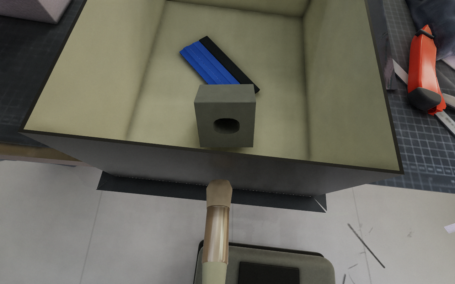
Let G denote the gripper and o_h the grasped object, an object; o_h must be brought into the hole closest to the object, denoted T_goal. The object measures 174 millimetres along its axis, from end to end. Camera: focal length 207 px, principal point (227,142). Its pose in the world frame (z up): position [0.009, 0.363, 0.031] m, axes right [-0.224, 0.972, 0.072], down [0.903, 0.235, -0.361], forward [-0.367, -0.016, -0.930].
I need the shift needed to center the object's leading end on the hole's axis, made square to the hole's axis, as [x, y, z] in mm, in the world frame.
[-3.4, 0.9, 5.6]

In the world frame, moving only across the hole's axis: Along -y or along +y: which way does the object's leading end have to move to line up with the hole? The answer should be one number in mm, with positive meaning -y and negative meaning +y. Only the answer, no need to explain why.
-1

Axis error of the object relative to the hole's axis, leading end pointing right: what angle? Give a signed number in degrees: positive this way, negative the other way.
-1

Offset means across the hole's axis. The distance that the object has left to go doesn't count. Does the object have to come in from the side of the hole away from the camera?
Yes

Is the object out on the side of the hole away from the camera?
Yes

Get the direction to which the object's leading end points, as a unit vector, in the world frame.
[-0.85, -0.14, -0.51]

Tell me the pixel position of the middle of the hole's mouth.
(226,126)

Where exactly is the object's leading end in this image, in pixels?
(219,182)

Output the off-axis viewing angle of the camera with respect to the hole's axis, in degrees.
35

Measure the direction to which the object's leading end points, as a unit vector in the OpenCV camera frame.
[0.02, -0.62, 0.79]

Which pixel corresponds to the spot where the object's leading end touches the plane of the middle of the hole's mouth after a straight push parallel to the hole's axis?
(224,132)
